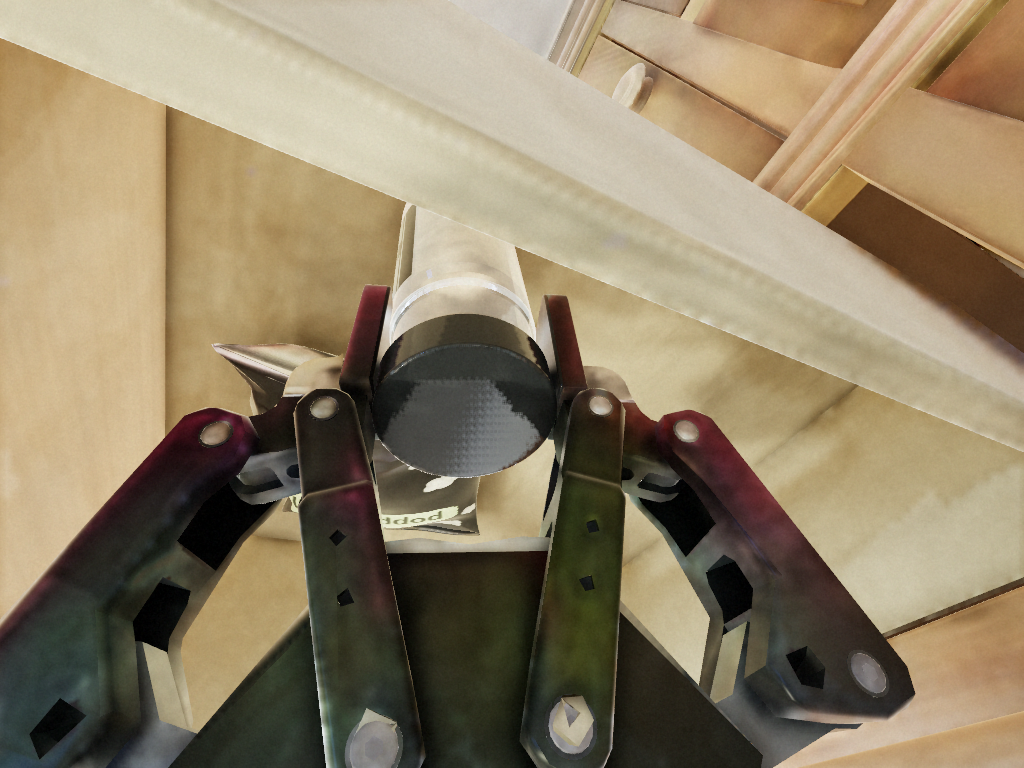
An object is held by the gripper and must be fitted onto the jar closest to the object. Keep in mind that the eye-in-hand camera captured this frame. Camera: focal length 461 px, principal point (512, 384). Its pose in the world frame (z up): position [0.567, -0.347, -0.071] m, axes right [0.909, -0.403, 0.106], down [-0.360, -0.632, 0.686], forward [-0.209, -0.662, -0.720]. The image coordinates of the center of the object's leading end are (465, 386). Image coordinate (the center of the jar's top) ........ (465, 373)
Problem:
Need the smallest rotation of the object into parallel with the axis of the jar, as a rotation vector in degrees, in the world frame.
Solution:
[3, -2, 0]
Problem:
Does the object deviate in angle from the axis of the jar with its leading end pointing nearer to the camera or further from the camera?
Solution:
Further
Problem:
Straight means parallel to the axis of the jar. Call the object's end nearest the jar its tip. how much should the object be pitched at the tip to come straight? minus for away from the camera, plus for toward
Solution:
+3.5°
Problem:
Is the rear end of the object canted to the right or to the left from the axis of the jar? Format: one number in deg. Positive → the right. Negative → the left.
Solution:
0.2
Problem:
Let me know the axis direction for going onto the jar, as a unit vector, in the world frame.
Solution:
[0.00, 0.00, -1.00]
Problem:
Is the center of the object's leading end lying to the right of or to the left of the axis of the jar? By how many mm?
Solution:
Left, 0.3 mm
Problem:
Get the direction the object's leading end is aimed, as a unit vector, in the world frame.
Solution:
[-0.03, -0.05, -1.00]
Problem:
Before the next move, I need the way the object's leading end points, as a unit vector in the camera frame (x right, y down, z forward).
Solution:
[-0.11, -0.64, 0.76]
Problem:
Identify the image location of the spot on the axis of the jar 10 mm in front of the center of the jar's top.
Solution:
(466, 399)
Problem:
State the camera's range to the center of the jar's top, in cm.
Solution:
12.5 cm
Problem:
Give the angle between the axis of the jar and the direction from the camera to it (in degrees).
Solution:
42.0°
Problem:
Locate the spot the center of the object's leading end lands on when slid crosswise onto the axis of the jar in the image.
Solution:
(466, 386)
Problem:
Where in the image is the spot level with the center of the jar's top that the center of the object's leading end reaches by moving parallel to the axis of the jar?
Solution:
(464, 373)
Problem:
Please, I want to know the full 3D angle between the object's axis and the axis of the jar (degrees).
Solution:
3.5°
